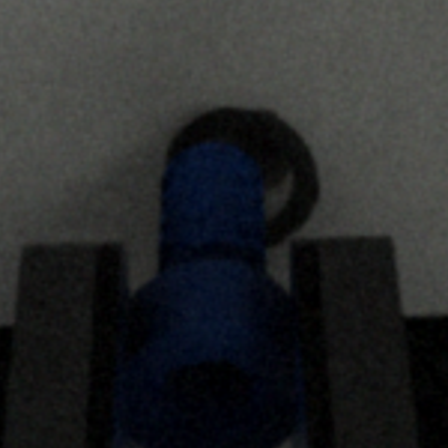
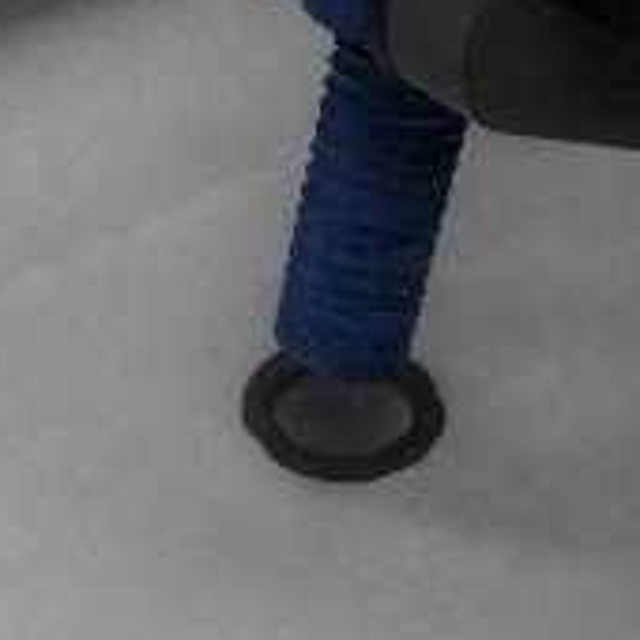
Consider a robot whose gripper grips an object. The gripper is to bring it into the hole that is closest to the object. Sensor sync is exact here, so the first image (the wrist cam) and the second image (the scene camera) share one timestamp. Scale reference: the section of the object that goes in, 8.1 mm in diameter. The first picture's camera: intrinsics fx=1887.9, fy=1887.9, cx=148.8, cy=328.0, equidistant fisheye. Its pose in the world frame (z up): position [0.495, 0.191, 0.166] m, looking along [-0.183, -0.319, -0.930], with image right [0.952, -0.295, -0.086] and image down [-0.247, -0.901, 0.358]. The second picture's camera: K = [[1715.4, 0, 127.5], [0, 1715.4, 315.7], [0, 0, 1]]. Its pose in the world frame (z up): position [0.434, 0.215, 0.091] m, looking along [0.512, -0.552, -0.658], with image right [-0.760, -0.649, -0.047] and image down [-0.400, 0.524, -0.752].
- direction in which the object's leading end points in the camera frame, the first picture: [0.02, -0.58, 0.82]
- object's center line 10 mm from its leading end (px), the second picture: [373, 195]
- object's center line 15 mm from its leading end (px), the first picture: [213, 288]
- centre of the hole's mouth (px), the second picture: [342, 406]

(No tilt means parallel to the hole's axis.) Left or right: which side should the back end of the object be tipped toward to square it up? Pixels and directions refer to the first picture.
Left

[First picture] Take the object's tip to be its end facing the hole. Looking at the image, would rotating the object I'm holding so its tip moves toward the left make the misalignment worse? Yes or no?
Yes
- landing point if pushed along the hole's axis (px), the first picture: [217, 156]
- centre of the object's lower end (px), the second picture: [339, 347]

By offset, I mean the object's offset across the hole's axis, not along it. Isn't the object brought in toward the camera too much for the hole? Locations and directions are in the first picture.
Yes

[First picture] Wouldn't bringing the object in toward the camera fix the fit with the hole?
No
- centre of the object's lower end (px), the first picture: [212, 182]

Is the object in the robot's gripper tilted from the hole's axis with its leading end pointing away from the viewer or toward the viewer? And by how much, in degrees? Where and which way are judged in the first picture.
14° toward

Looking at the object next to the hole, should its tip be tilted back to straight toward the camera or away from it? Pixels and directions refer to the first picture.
Its tip should be tilted back away from the camera.
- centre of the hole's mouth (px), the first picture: [240, 180]
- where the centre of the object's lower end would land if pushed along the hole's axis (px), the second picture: [335, 437]
